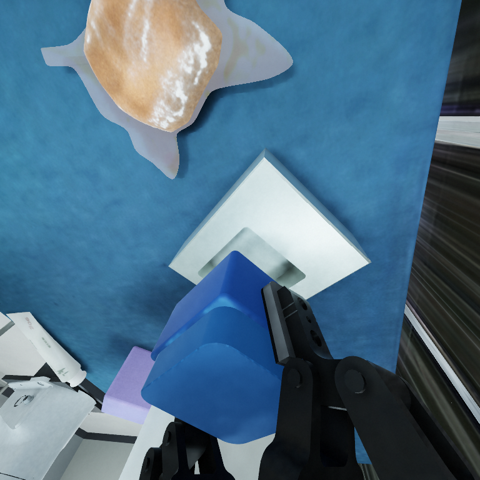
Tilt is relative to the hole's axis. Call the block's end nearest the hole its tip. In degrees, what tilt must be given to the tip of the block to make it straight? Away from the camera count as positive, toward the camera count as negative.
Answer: -5°
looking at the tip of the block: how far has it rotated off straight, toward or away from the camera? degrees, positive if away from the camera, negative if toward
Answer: +5°
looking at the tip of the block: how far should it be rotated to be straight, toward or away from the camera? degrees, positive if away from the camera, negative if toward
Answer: -5°
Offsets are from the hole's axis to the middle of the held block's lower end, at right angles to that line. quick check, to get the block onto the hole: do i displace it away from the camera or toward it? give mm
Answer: away from the camera, 5.6 mm
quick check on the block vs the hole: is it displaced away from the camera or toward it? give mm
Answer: toward the camera, 5.6 mm
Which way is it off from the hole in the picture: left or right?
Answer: Left
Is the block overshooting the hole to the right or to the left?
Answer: left
